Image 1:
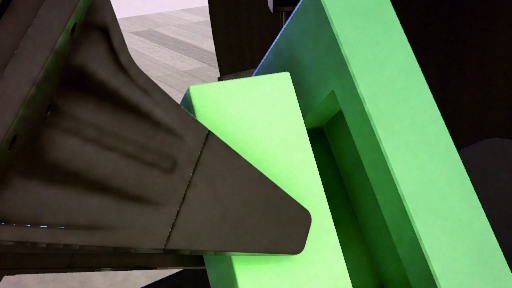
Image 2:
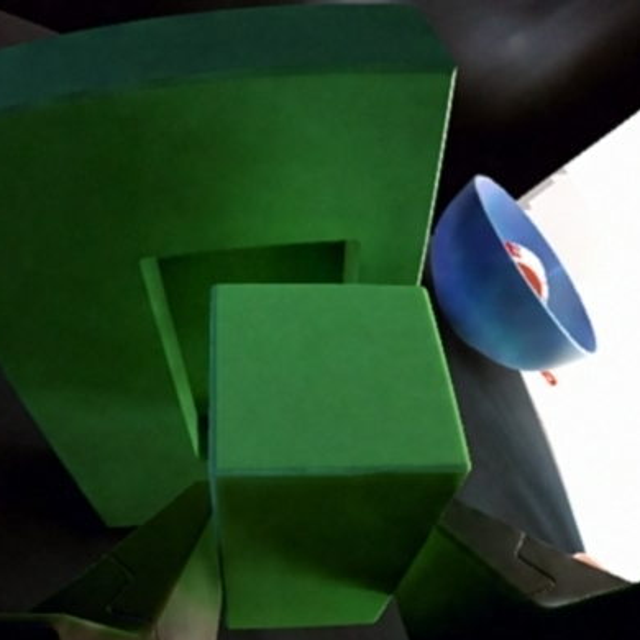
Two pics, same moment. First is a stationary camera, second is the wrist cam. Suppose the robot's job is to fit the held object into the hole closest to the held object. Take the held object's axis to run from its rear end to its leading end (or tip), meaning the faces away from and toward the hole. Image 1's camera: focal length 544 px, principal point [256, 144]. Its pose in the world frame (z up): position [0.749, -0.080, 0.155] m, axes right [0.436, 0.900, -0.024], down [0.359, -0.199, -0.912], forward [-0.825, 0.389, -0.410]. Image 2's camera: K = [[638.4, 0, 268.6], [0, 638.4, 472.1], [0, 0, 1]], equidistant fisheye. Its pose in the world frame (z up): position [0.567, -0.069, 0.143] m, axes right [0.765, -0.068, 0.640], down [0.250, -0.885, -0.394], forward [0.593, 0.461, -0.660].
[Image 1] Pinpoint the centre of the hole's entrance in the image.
[347, 210]
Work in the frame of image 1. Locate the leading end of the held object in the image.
[300, 187]
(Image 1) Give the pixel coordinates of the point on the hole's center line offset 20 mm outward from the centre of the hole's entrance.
[288, 228]
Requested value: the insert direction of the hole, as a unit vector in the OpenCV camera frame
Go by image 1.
[0.90, -0.20, 0.39]
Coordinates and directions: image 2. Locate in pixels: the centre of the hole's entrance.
[261, 372]
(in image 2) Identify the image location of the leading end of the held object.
[304, 411]
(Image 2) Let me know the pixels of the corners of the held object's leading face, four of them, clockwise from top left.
[211, 282], [426, 283], [360, 492], [223, 496]
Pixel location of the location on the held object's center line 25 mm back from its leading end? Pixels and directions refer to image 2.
[315, 550]
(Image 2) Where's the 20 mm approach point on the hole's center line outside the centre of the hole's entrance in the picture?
[268, 463]
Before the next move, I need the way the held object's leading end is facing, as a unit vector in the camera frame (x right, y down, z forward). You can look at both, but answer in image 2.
[-0.04, -0.87, 0.49]
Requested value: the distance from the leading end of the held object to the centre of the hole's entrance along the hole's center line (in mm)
15.7 mm
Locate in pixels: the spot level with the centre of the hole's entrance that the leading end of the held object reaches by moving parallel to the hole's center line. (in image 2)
[295, 339]
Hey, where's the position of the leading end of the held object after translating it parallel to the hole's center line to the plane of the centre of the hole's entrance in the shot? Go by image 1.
[346, 175]
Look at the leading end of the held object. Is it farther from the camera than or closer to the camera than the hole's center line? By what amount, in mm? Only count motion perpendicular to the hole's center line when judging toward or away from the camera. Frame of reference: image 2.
closer, 9.1 mm
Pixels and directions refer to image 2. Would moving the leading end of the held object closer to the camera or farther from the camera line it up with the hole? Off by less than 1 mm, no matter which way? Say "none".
farther
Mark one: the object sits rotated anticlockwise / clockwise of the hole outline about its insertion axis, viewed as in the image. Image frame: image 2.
clockwise
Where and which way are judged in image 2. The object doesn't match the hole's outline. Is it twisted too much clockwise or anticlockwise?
clockwise
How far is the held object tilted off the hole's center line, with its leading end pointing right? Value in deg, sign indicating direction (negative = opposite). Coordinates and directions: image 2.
+1
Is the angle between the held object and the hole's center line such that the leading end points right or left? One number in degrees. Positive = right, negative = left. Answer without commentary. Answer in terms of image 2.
+1
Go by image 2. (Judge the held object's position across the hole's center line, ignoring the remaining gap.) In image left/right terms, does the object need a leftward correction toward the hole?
Yes
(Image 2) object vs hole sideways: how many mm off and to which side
6.9 mm, right
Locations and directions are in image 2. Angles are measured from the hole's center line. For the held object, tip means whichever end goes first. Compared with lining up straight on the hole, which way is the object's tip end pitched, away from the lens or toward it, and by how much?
Away from the lens, 2°
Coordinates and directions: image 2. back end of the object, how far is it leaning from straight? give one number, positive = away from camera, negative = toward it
-2°
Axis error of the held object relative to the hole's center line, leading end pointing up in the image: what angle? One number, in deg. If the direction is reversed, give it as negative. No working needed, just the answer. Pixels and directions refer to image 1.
-2
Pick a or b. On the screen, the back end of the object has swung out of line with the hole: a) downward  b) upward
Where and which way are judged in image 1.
b
